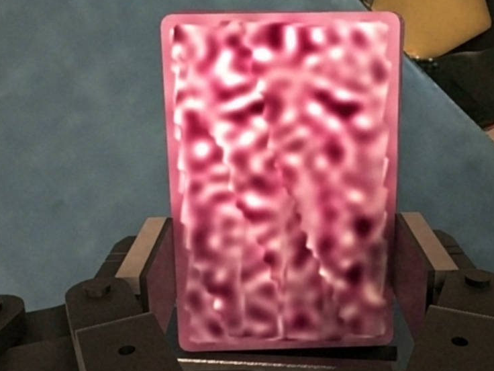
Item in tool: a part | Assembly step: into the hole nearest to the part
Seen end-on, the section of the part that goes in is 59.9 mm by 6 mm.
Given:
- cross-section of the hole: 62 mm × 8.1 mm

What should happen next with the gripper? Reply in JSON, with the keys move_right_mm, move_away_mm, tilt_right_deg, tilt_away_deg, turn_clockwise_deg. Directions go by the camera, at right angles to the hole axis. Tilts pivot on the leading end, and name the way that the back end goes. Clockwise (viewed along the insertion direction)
{"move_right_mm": 0.1, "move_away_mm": -0.7, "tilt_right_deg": 0, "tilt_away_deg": 0, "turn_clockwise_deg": 8}
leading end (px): (286, 344)
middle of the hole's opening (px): (286, 348)
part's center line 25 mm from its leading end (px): (285, 260)
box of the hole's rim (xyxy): [174, 336, 399, 361]
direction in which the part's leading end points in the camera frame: [0.00, 0.98, 0.19]
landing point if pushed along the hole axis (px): (286, 347)
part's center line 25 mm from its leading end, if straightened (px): (285, 260)
